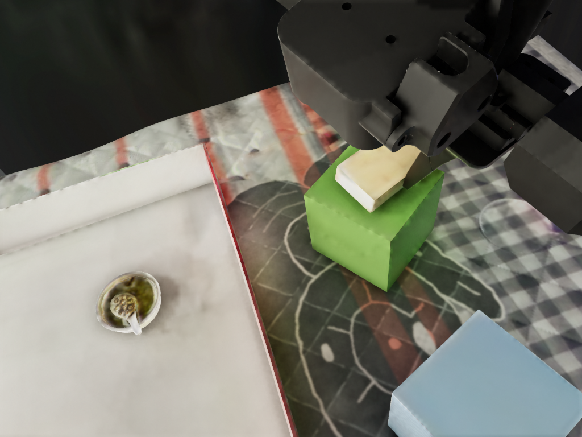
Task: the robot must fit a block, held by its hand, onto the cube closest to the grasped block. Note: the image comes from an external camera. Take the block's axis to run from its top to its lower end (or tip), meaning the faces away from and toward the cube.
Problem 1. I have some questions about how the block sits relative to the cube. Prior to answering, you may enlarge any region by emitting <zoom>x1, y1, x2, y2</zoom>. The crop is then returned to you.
<zoom>200, 60, 480, 340</zoom>
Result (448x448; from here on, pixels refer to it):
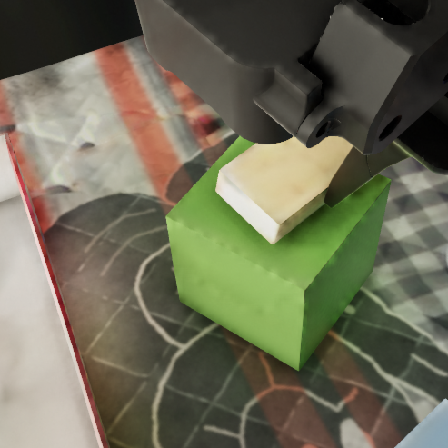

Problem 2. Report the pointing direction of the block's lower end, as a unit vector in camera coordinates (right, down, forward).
[-0.03, 0.49, 0.87]

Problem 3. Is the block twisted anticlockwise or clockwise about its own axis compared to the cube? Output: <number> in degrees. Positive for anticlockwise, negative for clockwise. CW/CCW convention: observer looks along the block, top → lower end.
-11

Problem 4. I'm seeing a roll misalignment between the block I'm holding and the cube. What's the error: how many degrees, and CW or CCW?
11° CW

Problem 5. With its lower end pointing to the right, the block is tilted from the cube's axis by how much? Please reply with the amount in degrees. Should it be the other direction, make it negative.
-10

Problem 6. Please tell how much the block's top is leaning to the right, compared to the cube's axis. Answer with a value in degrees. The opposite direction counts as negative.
10

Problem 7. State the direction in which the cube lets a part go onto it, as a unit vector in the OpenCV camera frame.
[0.13, 0.58, 0.80]

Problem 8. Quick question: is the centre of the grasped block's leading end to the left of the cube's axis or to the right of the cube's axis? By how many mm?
right, 8.4 mm

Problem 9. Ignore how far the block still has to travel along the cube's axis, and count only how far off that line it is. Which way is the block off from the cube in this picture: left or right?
right

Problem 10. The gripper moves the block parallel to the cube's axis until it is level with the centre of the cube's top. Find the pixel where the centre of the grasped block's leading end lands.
[301, 184]

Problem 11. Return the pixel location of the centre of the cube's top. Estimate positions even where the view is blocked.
[277, 197]

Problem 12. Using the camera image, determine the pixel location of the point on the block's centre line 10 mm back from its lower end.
[307, 157]

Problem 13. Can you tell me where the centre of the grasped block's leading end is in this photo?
[301, 173]

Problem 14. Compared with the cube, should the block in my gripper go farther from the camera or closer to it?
It should go closer to the camera.

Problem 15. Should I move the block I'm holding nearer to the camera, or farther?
I should move it nearer.

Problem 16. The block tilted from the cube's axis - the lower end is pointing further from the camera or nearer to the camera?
further

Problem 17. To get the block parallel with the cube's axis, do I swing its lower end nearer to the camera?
yes

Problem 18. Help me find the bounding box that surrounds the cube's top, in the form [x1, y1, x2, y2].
[164, 117, 392, 291]

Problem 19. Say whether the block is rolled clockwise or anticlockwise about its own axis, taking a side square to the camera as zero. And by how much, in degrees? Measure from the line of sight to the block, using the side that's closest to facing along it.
clockwise, 28°

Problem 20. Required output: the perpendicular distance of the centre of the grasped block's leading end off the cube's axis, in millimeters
10.7 mm
